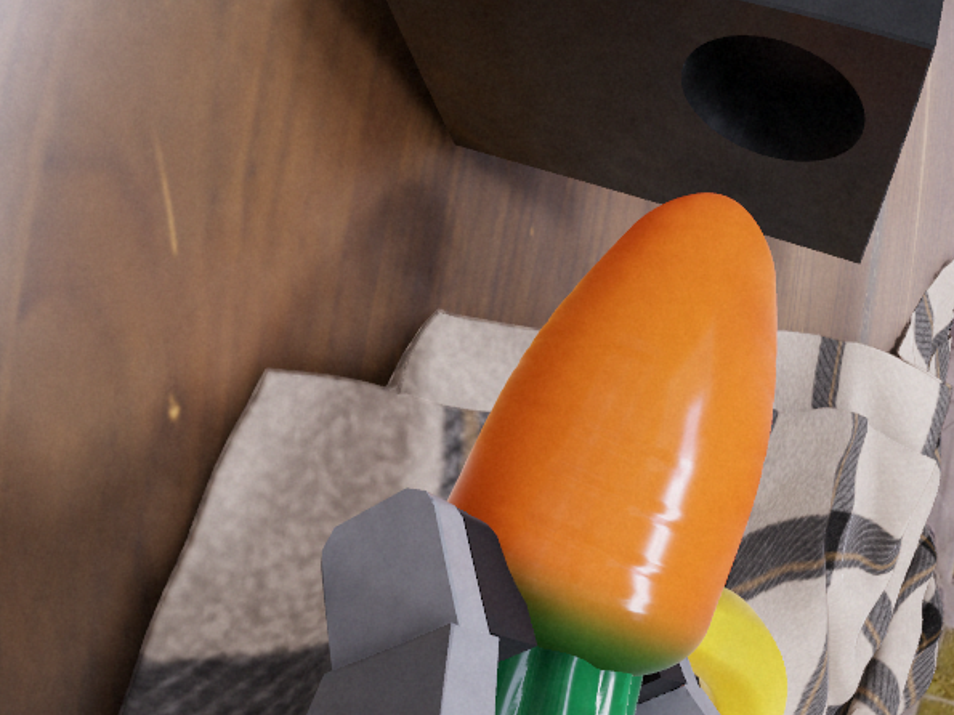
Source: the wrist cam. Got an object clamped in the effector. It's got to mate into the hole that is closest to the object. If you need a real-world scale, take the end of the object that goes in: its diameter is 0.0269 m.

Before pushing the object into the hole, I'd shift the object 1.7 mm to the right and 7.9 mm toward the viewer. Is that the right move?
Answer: Yes. It's already straight, so go ahead.

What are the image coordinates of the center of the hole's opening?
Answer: (771, 103)

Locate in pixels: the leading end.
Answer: (723, 201)

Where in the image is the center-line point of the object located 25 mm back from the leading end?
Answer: (670, 339)

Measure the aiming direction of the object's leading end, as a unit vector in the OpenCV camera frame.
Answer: [0.38, -0.83, 0.40]

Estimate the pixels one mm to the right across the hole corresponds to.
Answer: 6.1

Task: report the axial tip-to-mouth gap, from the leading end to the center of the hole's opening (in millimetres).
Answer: 15.9

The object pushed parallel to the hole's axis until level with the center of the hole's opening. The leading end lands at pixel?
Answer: (752, 125)

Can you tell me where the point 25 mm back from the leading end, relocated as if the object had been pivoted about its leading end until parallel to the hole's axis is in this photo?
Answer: (669, 339)

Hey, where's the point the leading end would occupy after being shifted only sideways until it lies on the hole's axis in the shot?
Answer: (742, 181)
